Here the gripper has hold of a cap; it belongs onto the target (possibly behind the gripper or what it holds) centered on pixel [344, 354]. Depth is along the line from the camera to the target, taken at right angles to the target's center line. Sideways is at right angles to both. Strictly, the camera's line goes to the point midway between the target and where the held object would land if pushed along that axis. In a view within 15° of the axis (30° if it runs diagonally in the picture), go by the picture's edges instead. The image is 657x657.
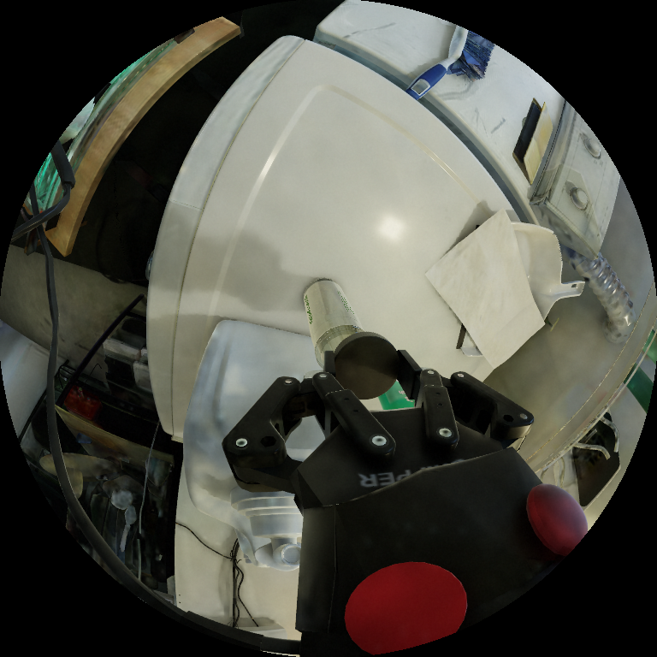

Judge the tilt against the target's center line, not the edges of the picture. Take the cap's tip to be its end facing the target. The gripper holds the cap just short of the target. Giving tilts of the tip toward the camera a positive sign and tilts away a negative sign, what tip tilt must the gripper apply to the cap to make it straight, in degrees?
+23°
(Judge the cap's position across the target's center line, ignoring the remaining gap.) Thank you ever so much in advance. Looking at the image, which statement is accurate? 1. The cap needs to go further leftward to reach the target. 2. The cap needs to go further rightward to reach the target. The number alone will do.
1
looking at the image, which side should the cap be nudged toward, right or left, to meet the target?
left
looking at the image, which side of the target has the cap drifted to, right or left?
right
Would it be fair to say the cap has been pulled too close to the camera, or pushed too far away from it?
pushed
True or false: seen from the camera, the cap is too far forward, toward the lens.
False
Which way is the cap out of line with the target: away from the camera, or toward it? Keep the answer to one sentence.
It is out of line away from the camera.
